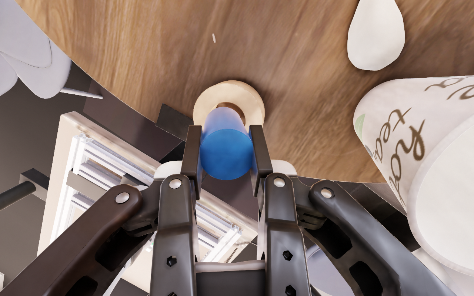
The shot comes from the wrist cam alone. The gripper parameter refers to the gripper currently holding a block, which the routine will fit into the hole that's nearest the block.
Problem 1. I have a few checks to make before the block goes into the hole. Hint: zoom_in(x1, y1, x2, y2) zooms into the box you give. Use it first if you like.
zoom_in(160, 60, 270, 170)
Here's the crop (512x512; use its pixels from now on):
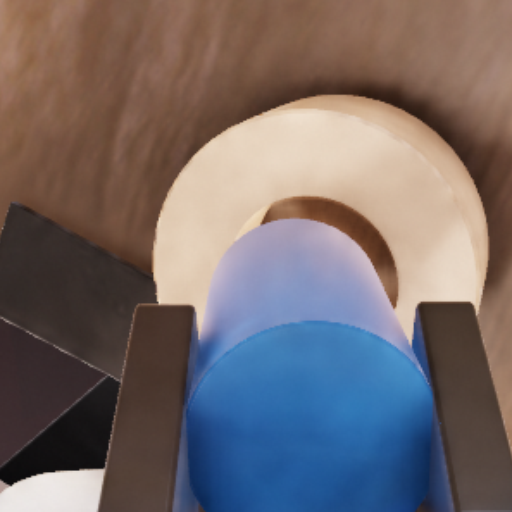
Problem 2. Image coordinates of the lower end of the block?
[295, 304]
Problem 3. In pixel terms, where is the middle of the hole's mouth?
[311, 284]
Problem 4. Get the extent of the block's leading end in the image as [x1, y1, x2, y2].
[208, 218, 380, 385]
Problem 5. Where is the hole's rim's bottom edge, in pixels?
[313, 366]
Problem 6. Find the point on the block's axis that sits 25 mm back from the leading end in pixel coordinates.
[301, 351]
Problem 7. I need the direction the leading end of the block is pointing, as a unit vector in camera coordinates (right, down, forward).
[-0.10, -0.37, 0.92]
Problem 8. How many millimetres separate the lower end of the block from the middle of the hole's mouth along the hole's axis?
12.4 mm
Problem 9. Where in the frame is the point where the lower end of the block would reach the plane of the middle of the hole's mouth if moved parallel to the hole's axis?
[311, 285]
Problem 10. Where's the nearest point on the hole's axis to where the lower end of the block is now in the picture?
[295, 304]
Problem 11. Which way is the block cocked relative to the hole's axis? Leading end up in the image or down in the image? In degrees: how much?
1 degree down
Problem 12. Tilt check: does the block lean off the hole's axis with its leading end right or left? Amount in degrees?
16 degrees left
